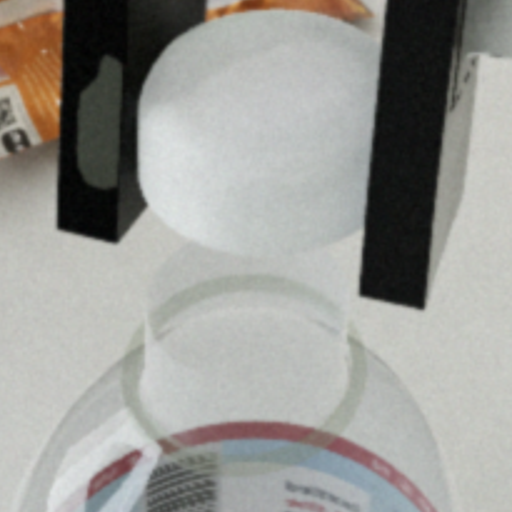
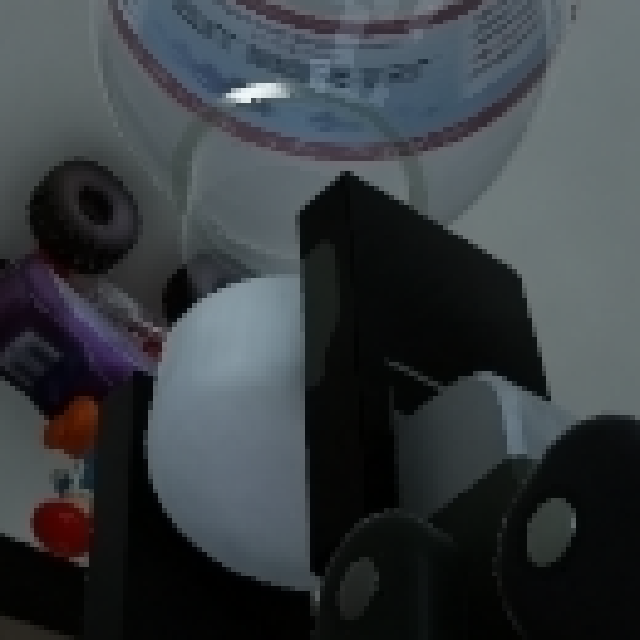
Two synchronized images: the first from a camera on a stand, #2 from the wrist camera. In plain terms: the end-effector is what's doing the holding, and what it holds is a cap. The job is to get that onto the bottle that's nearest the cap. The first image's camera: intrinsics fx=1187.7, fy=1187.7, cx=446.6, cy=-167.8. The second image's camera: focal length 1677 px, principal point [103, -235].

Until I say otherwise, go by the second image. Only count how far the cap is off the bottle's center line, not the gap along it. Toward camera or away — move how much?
3 mm toward the camera.
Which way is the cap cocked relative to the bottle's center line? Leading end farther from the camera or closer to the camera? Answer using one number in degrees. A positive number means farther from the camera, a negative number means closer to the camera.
1
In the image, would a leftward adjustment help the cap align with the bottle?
Yes
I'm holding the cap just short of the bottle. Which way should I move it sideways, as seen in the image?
Left.
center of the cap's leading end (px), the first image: [273, 163]
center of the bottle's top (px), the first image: [249, 296]
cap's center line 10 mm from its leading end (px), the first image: [274, 88]
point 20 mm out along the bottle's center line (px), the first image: [255, 151]
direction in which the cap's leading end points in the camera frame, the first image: [-0.08, 0.91, 0.41]
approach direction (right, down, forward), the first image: [-0.10, 0.91, 0.40]
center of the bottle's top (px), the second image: [288, 255]
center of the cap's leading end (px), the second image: [307, 391]
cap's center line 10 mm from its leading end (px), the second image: [297, 472]
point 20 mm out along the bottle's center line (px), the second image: [268, 400]
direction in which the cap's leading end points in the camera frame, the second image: [0.20, -0.39, 0.90]
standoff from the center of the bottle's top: 15 mm
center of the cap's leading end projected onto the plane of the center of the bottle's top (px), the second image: [319, 281]
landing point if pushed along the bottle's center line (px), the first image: [267, 270]
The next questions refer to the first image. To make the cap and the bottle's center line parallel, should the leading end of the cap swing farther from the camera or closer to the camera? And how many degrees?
closer, 1°
